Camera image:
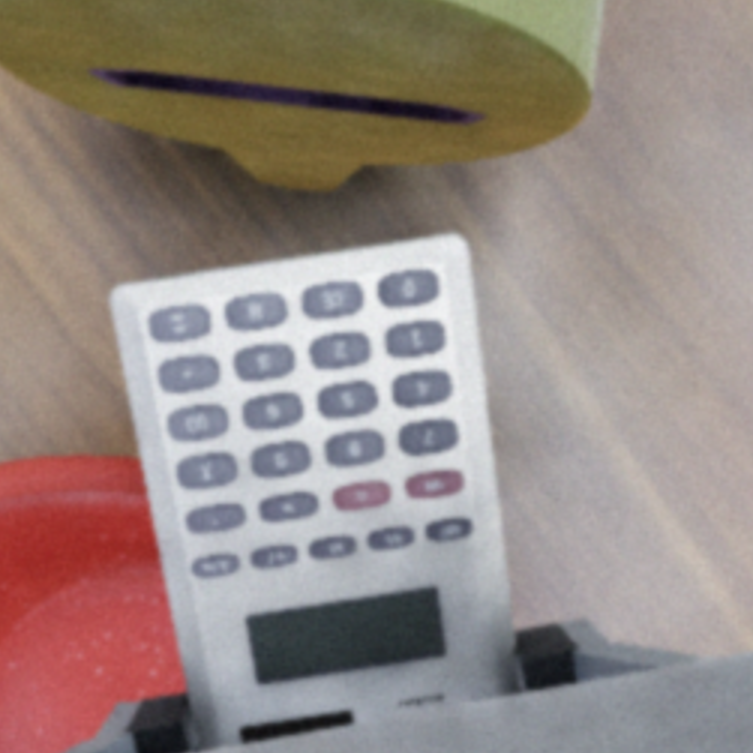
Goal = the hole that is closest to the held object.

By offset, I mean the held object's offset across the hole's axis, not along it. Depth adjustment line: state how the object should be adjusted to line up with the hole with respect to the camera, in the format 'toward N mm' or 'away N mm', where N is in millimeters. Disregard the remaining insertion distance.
away 5 mm

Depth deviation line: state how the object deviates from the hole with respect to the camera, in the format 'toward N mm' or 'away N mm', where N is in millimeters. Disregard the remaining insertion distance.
toward 5 mm

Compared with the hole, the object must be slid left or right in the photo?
Left

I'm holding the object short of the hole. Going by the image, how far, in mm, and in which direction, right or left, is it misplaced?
2 mm, right

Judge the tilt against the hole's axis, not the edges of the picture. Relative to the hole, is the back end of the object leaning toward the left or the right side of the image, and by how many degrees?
Toward the right side, 14 degrees

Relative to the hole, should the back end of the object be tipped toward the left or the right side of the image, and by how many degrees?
Toward the left side, 14 degrees

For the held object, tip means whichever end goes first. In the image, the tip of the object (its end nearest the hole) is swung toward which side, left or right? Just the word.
left
